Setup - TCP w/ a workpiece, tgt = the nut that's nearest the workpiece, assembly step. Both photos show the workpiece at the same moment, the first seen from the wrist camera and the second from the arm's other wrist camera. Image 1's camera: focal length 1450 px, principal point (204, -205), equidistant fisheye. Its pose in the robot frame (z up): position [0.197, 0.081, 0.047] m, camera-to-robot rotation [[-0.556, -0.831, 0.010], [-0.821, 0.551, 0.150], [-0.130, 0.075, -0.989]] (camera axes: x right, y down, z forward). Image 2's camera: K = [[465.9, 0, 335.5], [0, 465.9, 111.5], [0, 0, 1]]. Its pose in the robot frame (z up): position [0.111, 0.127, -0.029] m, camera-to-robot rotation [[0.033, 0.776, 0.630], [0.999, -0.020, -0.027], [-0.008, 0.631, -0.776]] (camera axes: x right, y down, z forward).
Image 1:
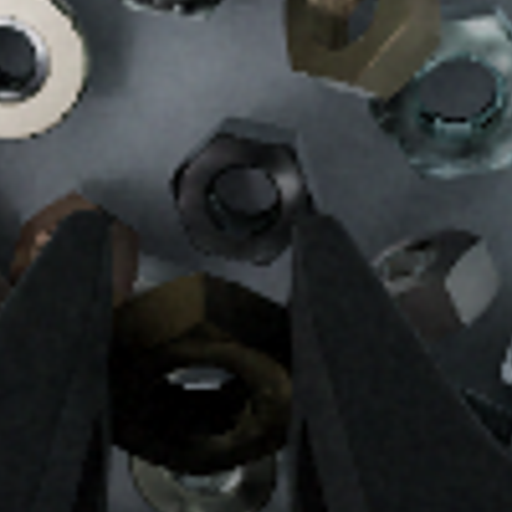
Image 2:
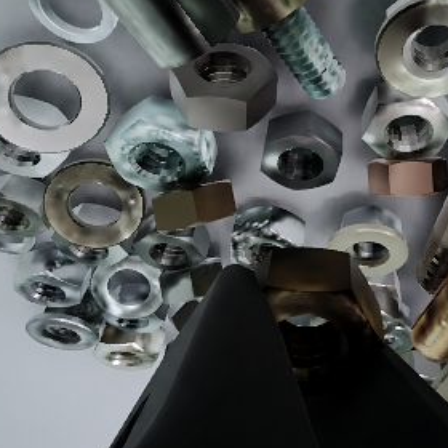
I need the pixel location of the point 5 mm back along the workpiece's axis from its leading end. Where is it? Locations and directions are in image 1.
(200, 390)
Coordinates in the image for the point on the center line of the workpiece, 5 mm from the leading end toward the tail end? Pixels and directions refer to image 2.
(305, 331)
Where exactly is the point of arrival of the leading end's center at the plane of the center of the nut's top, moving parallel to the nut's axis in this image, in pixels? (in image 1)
(234, 236)
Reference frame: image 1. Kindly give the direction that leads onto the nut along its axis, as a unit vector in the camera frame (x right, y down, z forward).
[0.13, -0.07, 0.99]
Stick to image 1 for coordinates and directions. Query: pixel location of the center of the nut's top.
(243, 201)
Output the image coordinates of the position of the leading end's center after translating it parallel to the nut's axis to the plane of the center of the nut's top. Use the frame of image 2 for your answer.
(316, 153)
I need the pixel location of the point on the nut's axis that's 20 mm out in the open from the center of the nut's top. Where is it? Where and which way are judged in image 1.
(217, 285)
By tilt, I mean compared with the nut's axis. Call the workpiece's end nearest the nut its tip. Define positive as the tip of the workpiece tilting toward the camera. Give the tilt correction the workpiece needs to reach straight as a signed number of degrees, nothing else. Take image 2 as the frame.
17.5
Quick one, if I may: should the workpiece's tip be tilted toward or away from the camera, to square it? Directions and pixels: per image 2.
Toward
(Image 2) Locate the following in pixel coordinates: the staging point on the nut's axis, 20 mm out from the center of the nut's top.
(289, 275)
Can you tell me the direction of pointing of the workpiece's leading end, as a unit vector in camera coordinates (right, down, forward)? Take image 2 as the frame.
[-0.02, -0.37, 0.93]
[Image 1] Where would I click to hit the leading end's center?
(199, 347)
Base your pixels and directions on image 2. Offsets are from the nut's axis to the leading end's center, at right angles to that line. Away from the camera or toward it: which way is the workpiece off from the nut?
toward
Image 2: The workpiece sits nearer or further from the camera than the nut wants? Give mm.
Nearer, 3 mm.
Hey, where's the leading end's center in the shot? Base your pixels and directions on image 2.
(307, 297)
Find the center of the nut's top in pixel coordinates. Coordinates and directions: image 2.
(300, 164)
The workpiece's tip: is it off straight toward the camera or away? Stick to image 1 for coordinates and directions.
Toward, by 13.0°.
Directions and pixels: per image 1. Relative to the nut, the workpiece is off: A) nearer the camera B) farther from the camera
B
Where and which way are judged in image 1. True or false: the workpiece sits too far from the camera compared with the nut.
True
